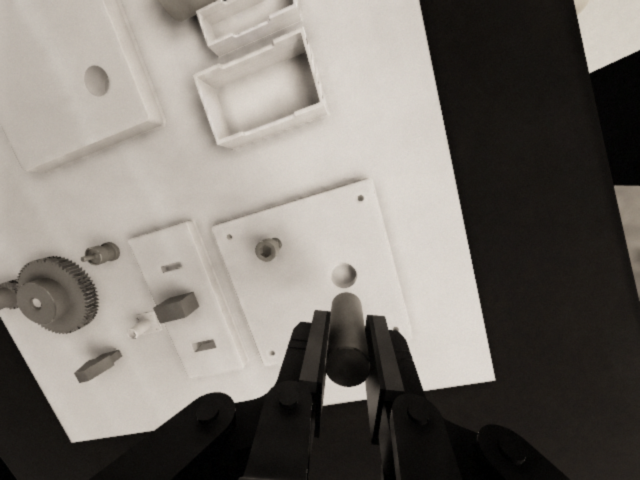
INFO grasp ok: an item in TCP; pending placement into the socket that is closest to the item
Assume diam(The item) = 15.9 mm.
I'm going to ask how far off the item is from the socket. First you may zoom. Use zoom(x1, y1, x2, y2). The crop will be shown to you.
zoom(300, 250, 480, 430)
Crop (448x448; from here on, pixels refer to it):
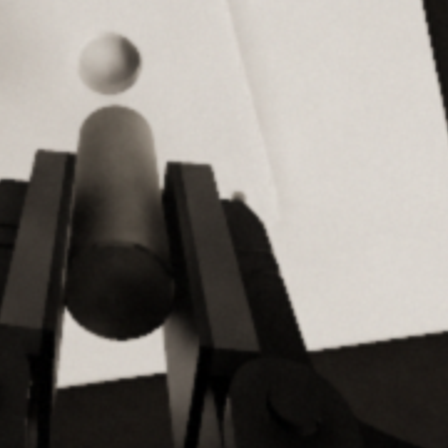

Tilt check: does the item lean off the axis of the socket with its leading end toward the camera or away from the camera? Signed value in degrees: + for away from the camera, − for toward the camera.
1.8

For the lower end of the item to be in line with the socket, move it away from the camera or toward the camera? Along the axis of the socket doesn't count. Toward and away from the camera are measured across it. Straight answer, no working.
Toward

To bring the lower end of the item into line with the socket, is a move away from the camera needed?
No

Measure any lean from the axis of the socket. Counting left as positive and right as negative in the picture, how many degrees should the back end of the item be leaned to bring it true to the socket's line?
1.9°
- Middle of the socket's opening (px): (107, 64)
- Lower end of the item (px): (115, 139)
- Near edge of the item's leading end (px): (119, 104)
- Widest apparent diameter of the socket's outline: 66 px
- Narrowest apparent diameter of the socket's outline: 61 px
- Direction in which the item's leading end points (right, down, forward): [0.09, -0.19, 0.98]
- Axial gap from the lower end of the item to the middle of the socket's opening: 33 mm
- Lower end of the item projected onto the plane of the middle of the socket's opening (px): (119, 80)
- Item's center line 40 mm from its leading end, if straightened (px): (108, 259)
